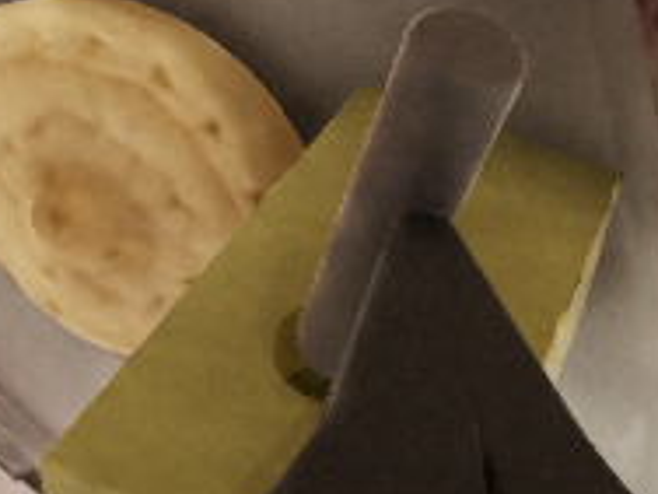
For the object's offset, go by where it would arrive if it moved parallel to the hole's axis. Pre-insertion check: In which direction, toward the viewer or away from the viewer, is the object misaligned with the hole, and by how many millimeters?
Toward the viewer, 1.7 mm
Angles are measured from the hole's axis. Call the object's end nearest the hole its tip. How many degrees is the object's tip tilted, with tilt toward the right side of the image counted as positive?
-10°
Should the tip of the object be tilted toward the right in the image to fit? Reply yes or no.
yes
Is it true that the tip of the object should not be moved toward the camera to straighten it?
No
